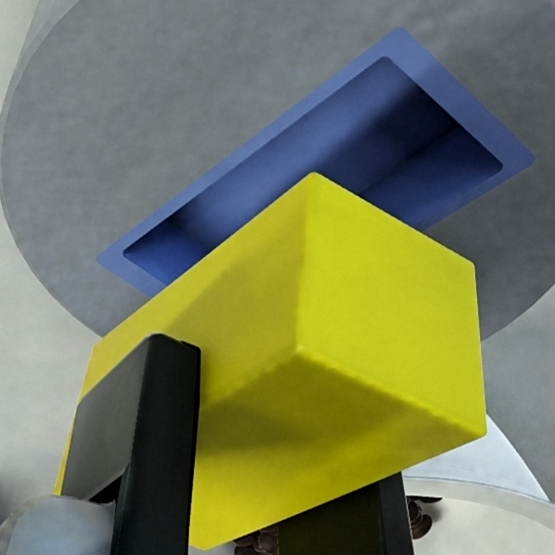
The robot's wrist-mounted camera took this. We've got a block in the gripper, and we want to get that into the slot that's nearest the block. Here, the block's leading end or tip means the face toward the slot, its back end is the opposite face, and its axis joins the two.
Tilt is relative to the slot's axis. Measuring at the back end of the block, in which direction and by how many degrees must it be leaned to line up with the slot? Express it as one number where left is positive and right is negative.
-6°
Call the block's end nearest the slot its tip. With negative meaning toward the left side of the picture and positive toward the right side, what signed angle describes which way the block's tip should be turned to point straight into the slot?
-6°
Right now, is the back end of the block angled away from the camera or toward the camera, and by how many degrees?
Away from the camera, 5 degrees
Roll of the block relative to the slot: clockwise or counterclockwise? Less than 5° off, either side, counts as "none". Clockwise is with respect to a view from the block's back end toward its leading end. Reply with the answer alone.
counterclockwise
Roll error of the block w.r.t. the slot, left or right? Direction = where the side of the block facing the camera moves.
left
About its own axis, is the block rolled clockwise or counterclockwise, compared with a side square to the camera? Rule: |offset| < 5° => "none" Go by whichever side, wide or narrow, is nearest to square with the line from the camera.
clockwise
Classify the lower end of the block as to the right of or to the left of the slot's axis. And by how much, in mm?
7.2 mm left
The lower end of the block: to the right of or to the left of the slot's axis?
left
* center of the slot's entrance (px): [304, 212]
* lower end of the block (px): [264, 307]
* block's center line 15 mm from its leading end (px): [255, 388]
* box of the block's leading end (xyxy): [92, 159, 474, 407]
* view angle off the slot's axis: 41°
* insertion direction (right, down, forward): [-0.01, -0.73, 0.69]
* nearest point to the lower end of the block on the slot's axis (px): [310, 305]
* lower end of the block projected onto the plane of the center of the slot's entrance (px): [263, 214]
